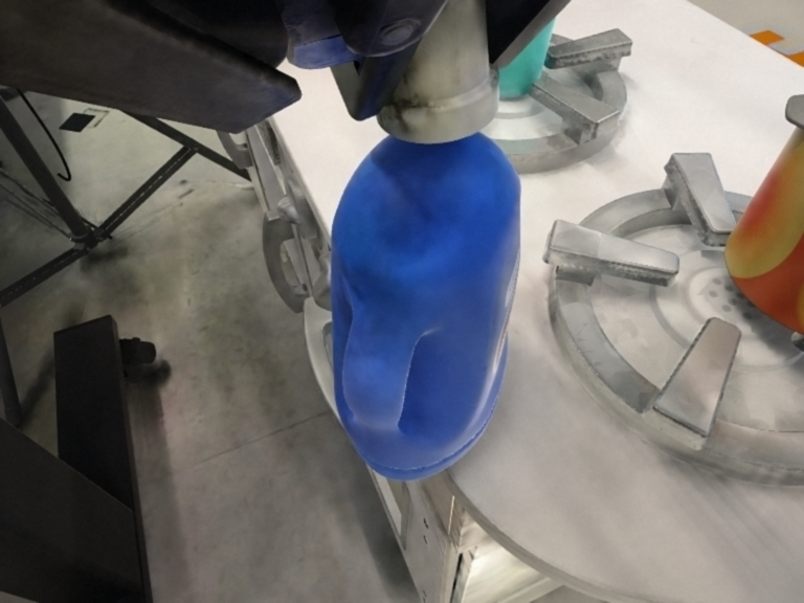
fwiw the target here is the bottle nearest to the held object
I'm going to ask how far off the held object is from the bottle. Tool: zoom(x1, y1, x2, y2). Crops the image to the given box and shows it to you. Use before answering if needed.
zoom(340, 0, 540, 200)
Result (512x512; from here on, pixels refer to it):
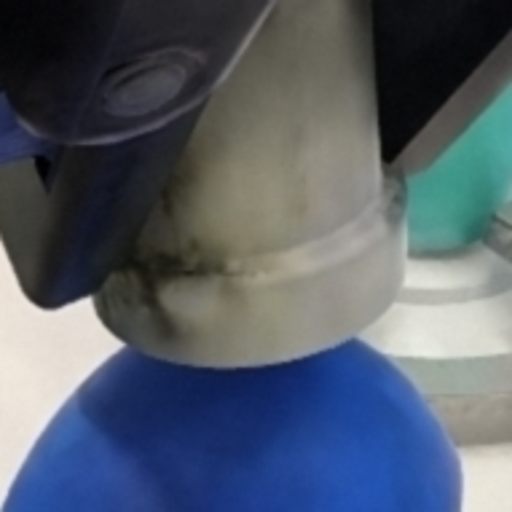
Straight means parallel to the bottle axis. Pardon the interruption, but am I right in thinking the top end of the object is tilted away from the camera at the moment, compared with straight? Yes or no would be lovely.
Yes
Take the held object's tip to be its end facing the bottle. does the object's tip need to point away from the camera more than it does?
yes
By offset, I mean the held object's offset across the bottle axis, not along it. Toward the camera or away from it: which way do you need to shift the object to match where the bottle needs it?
Toward
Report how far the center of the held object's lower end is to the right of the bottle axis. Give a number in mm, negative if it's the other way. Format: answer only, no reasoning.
2.1
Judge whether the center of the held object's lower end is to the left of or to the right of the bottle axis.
right
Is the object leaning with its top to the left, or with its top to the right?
Top to the left
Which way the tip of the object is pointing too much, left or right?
It points too much to the right.
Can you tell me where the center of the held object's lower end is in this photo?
(247, 280)
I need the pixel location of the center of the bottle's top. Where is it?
(219, 375)
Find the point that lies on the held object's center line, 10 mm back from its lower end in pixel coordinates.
(238, 159)
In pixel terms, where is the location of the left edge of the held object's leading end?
(92, 293)
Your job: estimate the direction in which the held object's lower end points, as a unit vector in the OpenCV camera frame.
[0.12, 0.65, 0.75]
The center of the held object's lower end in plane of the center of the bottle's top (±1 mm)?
no
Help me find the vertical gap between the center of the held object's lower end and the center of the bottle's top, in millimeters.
4.7
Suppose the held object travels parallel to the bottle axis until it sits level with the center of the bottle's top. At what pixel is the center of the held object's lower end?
(246, 330)
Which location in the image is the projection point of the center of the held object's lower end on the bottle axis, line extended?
(220, 325)
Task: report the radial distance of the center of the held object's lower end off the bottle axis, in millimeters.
6.5
